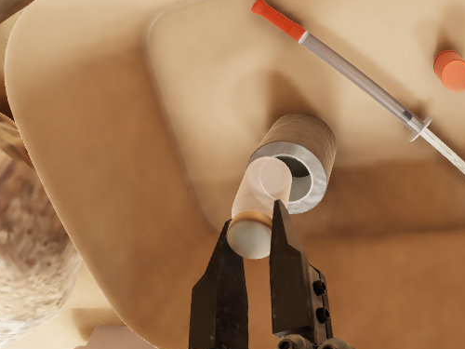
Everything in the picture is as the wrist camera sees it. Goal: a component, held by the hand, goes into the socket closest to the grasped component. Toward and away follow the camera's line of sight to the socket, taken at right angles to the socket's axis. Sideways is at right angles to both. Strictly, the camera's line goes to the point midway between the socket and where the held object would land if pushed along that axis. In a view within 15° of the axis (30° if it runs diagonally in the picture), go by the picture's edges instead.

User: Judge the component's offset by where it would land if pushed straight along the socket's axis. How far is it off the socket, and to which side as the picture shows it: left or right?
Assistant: 8.1 mm to the left
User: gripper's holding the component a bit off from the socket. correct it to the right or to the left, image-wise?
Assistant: to the right
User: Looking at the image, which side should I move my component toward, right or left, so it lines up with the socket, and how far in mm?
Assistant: Right, 8.1 mm
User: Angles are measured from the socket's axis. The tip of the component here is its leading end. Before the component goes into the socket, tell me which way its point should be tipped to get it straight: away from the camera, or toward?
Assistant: Toward
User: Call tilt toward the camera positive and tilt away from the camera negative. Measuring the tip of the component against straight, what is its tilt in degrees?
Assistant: -3°
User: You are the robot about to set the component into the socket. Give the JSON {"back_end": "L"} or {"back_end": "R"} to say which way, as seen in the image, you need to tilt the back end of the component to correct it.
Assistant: {"back_end": "L"}
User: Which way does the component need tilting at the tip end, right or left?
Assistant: Right
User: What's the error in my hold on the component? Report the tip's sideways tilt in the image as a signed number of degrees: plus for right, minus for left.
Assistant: -6°
